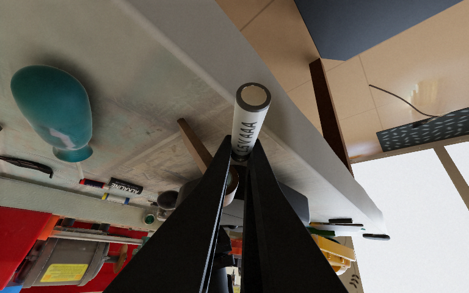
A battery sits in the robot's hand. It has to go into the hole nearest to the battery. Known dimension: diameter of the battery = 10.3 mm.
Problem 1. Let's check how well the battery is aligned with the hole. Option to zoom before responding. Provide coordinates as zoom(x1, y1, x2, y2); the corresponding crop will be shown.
zoom(170, 90, 290, 210)
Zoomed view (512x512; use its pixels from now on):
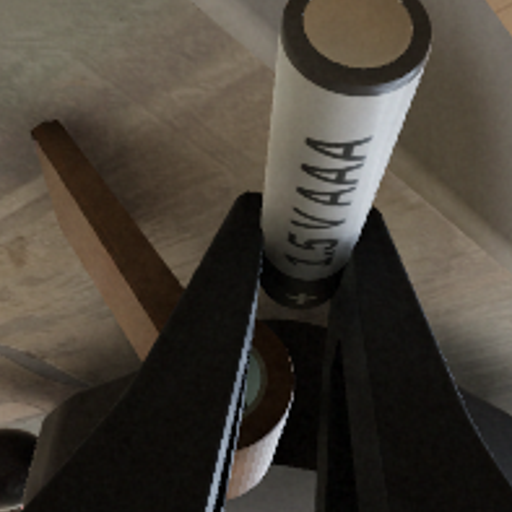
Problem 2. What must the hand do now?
Tilt the battery's rear end 5.6° away from the viewer, pivoting on its leading end. Shift the battery 7.8 mm to the left and 7.1 mm toward the viewer. Then guide it straight in.
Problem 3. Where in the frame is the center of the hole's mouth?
(219, 377)
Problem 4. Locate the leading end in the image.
(298, 275)
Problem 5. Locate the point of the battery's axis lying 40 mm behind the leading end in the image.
(348, 62)
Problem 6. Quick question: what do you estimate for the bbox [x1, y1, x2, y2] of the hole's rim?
[177, 338, 260, 418]
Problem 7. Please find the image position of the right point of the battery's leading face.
(338, 282)
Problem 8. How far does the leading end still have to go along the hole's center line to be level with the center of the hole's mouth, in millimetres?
20.1 mm
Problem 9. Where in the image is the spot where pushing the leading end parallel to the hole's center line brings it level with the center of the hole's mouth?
(281, 340)
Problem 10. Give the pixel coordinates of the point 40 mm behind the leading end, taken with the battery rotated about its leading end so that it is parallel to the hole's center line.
(362, 24)
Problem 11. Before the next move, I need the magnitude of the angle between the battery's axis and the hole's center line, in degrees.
5.7°
